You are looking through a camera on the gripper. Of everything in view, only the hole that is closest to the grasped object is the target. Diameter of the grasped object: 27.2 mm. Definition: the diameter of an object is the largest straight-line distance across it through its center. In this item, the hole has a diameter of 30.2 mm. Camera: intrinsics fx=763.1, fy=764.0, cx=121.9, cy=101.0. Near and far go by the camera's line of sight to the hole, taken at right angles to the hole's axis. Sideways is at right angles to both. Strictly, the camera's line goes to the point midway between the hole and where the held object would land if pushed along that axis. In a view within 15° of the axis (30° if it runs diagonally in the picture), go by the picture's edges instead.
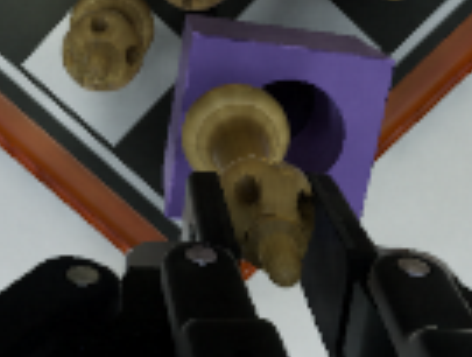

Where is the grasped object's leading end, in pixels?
(233, 131)
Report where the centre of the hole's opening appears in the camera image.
(287, 135)
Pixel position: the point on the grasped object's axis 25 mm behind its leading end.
(248, 172)
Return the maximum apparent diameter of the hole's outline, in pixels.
116
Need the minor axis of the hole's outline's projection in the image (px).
108
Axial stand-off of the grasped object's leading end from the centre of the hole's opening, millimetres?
Hard to tell from this far: about 0 to 14 mm. A closer look would help.
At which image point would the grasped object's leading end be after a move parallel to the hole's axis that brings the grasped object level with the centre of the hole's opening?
(231, 125)
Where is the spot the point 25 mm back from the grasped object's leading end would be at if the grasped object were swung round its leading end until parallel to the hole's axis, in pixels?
(244, 161)
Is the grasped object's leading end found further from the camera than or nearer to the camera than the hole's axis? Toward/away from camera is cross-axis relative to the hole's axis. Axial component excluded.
nearer
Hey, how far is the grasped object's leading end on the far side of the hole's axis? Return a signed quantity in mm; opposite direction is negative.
-9
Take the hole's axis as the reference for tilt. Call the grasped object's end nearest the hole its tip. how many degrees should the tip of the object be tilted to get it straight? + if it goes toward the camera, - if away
-7°
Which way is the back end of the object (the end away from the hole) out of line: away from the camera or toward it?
Away from the camera
